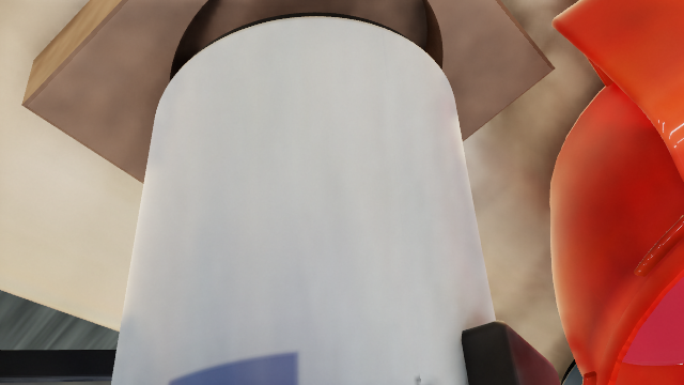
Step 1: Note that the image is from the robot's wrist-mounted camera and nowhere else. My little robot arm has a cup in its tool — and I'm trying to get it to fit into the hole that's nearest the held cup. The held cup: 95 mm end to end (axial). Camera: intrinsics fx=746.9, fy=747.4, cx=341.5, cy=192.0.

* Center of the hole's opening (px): (309, 85)
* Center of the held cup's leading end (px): (305, 122)
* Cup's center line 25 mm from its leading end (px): (307, 209)
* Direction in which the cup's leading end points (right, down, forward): [-0.05, -0.79, 0.61]
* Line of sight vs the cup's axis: 47°
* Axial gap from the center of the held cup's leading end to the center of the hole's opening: 17.0 mm
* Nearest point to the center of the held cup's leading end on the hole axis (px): (320, 122)
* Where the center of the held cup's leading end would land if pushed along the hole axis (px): (295, 85)
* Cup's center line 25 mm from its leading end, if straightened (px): (323, 188)
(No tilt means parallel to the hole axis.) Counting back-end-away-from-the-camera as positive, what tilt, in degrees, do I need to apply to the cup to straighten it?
-12 degrees
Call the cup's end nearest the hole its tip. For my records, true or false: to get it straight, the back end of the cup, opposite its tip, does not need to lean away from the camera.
True
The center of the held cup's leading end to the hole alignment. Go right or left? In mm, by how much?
3.4 mm right
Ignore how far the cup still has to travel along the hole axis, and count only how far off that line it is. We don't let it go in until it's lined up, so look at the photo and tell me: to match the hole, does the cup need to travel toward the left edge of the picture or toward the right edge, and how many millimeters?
Toward the right edge, 3.4 mm
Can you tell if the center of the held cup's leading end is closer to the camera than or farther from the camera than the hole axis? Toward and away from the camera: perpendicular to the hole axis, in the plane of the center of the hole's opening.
Closer
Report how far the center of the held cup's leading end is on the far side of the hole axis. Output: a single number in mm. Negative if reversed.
-1.1
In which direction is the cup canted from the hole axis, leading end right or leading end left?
Right
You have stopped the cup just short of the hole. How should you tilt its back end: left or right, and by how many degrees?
Right, 11°
